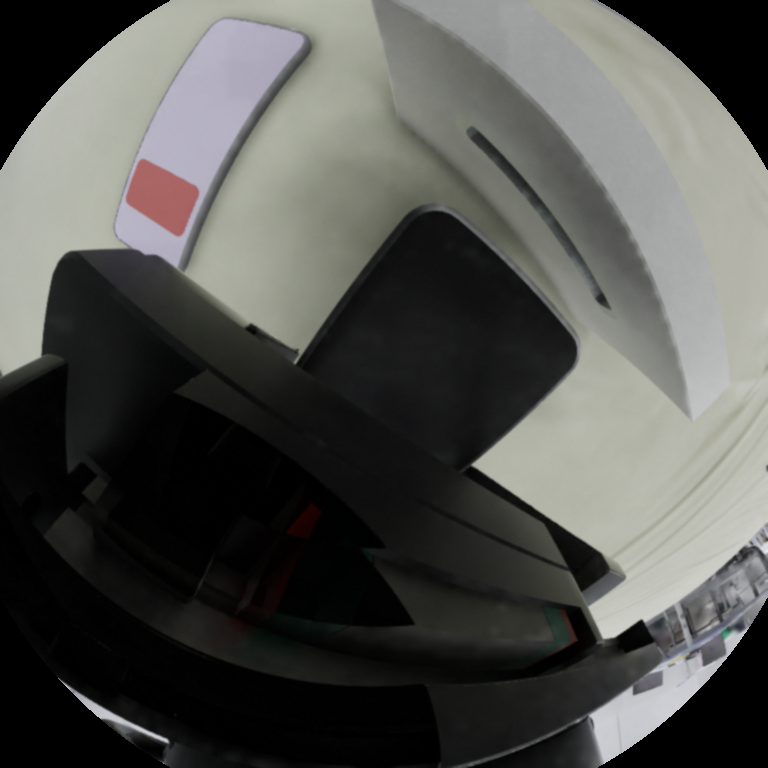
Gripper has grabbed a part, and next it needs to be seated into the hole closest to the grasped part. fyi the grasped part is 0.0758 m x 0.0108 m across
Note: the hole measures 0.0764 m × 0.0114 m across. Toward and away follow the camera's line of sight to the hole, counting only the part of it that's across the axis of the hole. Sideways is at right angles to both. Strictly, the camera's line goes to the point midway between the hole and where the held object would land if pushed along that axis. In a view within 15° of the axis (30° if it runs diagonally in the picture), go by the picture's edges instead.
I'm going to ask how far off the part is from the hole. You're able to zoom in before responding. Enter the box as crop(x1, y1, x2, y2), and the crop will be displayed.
crop(300, 40, 710, 450)
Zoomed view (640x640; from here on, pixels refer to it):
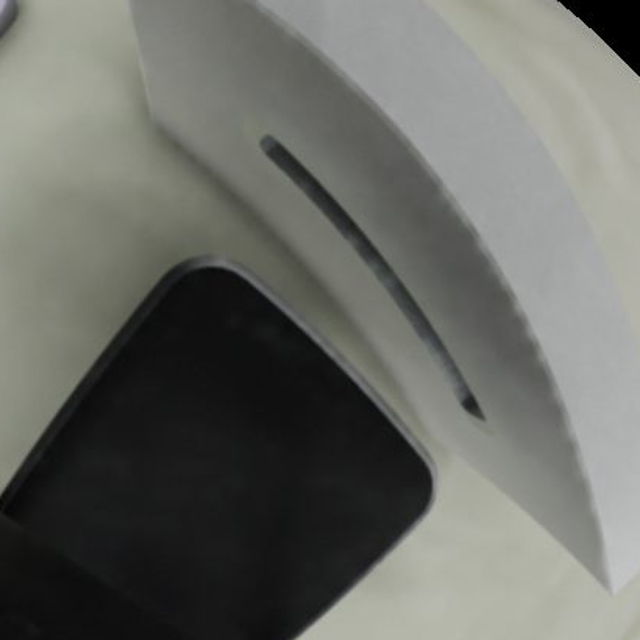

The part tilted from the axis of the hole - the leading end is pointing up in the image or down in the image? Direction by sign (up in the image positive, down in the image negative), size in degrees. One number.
7

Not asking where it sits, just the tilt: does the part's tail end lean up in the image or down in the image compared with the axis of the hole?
Down

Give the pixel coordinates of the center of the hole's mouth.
[389, 280]

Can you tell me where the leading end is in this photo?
[348, 362]

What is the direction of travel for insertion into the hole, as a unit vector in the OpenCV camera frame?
[0.69, -0.59, -0.42]

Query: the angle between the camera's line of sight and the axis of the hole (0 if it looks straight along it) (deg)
71°

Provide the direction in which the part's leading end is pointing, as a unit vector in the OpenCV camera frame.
[0.61, -0.69, -0.40]

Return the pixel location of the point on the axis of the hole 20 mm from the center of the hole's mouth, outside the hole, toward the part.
[322, 338]

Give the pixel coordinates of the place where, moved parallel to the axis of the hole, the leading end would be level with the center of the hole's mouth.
[415, 304]

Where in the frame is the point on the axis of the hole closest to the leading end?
[323, 337]

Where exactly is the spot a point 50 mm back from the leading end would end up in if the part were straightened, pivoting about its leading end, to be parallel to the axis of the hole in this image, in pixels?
[169, 515]
